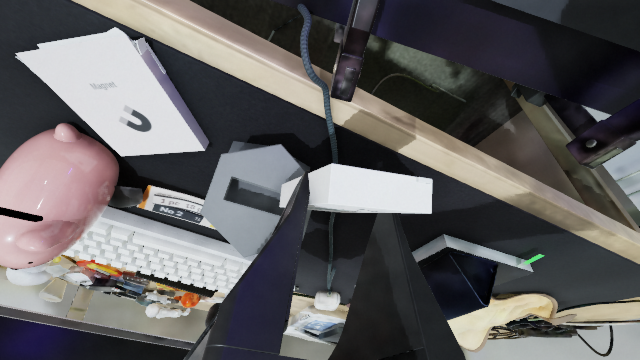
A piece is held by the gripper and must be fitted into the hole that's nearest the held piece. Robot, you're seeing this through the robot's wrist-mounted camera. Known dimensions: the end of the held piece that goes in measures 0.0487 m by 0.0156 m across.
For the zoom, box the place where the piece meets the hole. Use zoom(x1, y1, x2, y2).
zoom(140, 50, 450, 360)
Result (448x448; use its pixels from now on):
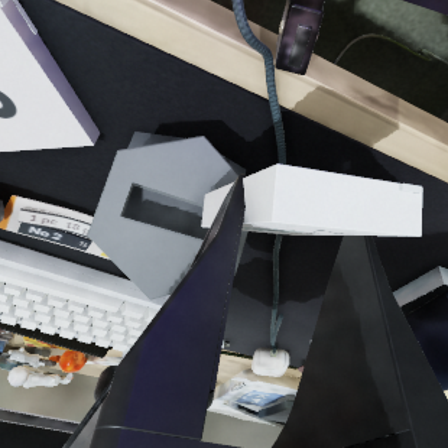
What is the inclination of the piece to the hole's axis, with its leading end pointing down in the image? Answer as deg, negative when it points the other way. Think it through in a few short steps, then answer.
Leading end at (251, 215)
50 mm back along its center line: (296, 209)
If it were straight, that would be at (287, 213)
The difference has a component of 4.0 px up in the image
At about 2.71 px/mm, that's 4.0 / 2.71 = 1.5 mm
Its tail end leans asin(1.5 / 50) = 2° that way, so its leading end points down in the image
Answer: +2
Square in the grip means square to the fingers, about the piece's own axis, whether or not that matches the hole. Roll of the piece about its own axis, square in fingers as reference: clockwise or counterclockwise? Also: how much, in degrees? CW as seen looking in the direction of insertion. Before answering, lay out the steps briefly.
Across its leading end, its midline runs from (250, 231) to (252, 200)
Square in the fingers, that would run from (247, 230) to (256, 200)
So it's rolled about 12° counterclockwise
Answer: 12 deg counterclockwise
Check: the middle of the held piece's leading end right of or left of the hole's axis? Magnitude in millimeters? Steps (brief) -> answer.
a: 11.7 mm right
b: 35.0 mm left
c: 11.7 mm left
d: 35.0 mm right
Leading end at (251, 215), hole at (178, 214)
Gap along the axis ≈ 4.7 mm
Pushed straight in, it lands at (249, 215)
Its miss has a component of 70.8 px right
Scale that way ≈ 2.02 px/mm
Offset = 70.8 / 2.02 = 35.0 mm
Answer: d
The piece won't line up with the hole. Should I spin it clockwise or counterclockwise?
Spin it 11° clockwise.
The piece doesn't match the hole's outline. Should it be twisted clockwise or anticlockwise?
clockwise
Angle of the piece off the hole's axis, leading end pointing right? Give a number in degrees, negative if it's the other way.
-4
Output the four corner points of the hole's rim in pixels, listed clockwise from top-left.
(132, 182), (231, 213), (222, 245), (120, 216)
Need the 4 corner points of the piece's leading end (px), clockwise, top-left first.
(204, 194), (297, 205), (295, 235), (201, 226)
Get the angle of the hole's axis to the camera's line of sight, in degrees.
5
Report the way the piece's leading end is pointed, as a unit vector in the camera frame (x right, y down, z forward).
[-0.35, 0.11, 0.93]
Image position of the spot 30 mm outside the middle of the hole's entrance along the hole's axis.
(184, 213)
